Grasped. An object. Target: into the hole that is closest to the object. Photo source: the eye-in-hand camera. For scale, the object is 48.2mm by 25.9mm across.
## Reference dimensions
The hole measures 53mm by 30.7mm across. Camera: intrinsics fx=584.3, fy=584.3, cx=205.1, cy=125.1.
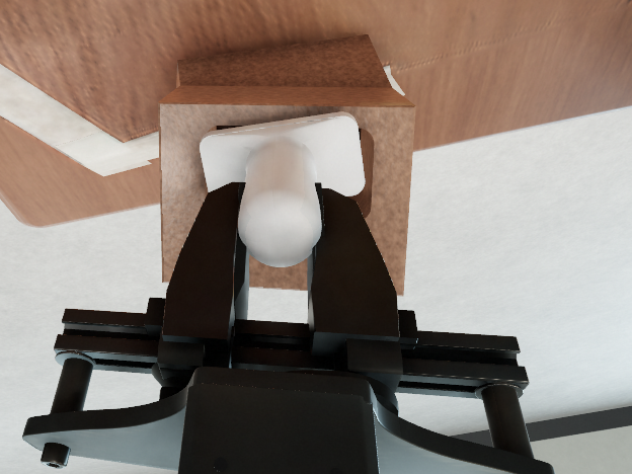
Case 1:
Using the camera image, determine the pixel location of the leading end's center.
(281, 159)

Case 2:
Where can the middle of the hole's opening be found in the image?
(287, 173)

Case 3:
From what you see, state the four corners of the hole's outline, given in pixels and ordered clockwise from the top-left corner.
(204, 125), (375, 128), (370, 222), (205, 216)

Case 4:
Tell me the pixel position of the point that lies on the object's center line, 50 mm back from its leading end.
(279, 232)

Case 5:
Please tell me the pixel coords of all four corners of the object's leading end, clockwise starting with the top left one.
(198, 131), (354, 108), (364, 188), (214, 206)

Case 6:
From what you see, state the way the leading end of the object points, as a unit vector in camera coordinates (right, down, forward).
[0.13, -0.28, 0.95]

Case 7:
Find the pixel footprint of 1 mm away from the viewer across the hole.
3.0

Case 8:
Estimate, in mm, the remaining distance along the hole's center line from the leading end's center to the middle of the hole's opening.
2.3 mm

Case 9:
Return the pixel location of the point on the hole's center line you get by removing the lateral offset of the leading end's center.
(287, 175)

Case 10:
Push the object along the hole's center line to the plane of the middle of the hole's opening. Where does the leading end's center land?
(281, 157)

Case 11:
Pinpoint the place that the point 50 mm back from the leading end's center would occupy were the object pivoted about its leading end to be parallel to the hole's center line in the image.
(279, 215)

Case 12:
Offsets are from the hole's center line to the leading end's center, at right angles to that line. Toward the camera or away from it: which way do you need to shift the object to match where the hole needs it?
Away

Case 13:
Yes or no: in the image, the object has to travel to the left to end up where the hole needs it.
No

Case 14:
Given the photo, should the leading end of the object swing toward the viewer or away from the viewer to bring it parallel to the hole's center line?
Away

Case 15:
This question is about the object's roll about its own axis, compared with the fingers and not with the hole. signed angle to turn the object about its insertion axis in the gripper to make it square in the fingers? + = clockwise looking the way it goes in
+10°

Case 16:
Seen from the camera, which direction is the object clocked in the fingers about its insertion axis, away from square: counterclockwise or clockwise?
counterclockwise

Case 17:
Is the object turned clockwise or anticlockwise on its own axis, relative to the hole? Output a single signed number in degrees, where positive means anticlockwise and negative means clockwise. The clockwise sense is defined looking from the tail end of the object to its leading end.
+10

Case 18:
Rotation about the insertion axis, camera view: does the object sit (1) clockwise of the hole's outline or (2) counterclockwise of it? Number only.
2
